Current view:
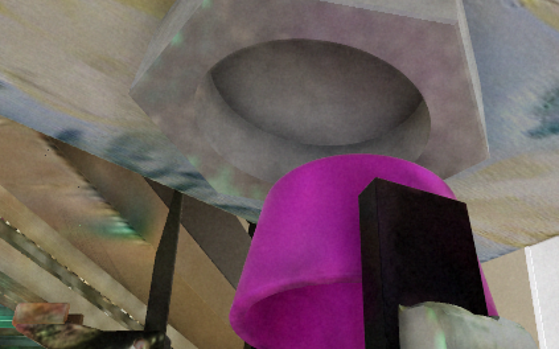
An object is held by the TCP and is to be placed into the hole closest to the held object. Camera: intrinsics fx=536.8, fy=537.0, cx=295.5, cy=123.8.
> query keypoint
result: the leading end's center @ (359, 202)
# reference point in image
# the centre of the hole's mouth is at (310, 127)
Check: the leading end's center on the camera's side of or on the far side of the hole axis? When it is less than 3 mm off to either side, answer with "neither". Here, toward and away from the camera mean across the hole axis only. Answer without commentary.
Far side
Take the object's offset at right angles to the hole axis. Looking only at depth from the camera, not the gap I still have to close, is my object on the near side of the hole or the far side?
It's on the far side.
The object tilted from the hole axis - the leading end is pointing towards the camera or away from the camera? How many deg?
Away, 1°
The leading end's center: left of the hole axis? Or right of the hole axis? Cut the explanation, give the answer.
Right
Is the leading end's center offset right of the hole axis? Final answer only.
Yes
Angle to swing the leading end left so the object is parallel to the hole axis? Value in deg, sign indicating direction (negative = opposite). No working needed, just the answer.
-3
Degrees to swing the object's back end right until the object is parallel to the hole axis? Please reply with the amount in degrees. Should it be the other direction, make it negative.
-3
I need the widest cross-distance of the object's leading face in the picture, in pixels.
179 px
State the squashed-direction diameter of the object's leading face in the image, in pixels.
95 px
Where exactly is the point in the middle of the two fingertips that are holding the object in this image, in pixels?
(339, 245)
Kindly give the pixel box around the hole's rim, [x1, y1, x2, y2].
[194, 38, 430, 191]
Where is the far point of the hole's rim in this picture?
(308, 190)
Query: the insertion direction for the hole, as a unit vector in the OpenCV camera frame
[0.12, -0.77, 0.63]
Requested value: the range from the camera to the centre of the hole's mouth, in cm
13.6 cm
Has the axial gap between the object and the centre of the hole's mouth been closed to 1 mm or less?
No
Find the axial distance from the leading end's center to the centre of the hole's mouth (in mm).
9.5 mm
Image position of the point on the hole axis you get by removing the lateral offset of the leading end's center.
(305, 158)
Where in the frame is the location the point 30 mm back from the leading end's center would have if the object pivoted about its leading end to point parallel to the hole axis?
(353, 314)
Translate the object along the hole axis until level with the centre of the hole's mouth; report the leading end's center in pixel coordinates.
(360, 172)
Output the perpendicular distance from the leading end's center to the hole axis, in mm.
22.7 mm
